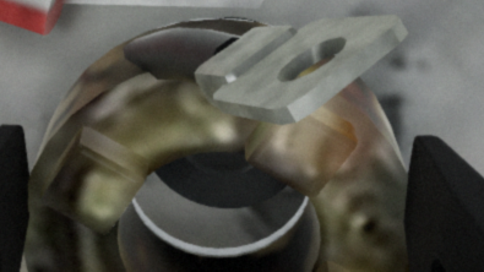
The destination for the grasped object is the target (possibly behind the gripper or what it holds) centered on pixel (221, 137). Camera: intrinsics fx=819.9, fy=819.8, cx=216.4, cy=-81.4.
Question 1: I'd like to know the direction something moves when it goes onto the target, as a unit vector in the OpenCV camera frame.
[0.13, -0.29, 0.95]

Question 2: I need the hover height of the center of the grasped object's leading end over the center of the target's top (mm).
3 mm

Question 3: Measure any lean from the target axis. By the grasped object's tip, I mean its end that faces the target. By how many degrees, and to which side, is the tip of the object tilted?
7° to the left

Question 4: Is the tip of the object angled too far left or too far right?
Too far left

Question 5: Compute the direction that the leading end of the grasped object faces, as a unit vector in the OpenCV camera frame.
[0.01, -0.31, 0.95]

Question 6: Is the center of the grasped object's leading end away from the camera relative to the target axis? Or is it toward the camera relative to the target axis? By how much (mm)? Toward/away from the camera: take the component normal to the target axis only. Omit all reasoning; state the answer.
away, 4 mm

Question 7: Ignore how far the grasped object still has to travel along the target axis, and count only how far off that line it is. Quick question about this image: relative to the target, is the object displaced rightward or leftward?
It's displaced rightward.

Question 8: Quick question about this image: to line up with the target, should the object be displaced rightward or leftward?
It should be displaced leftward.

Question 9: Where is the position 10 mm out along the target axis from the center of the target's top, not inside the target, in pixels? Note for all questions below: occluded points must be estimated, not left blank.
(212, 174)

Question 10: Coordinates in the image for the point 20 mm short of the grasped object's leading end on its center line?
(218, 265)

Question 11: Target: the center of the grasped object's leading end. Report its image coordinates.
(219, 173)

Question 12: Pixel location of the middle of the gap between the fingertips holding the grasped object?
(217, 166)

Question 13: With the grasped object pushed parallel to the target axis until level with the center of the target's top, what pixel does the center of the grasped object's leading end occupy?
(222, 160)

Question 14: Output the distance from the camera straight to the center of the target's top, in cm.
13.2 cm
